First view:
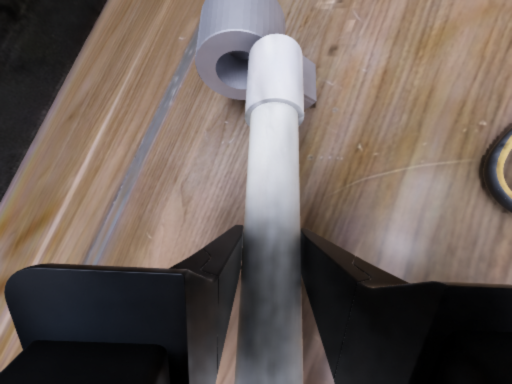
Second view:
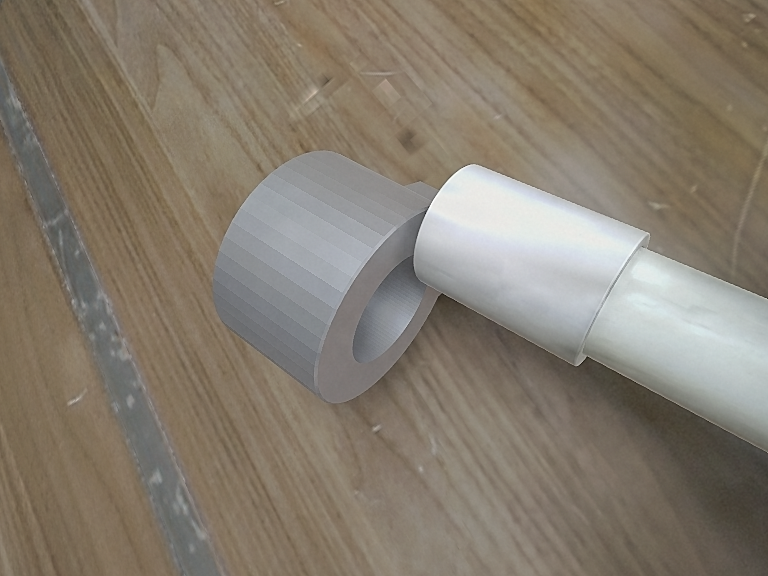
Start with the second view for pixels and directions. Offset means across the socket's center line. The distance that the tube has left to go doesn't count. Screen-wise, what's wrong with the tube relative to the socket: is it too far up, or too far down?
It's too far up on the screen.
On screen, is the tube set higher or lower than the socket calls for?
higher
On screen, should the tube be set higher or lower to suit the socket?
lower
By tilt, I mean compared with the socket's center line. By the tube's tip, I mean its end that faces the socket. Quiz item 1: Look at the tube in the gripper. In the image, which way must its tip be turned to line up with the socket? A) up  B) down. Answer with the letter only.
A
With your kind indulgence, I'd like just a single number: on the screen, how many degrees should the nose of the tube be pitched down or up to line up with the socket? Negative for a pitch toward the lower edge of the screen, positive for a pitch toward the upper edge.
+1.6°
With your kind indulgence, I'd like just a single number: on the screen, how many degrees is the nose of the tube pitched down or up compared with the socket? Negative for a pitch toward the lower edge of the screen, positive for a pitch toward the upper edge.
-1.6°
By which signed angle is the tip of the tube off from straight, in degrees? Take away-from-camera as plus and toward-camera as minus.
+4.0°
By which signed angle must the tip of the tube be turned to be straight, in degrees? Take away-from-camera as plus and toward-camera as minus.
-4.0°
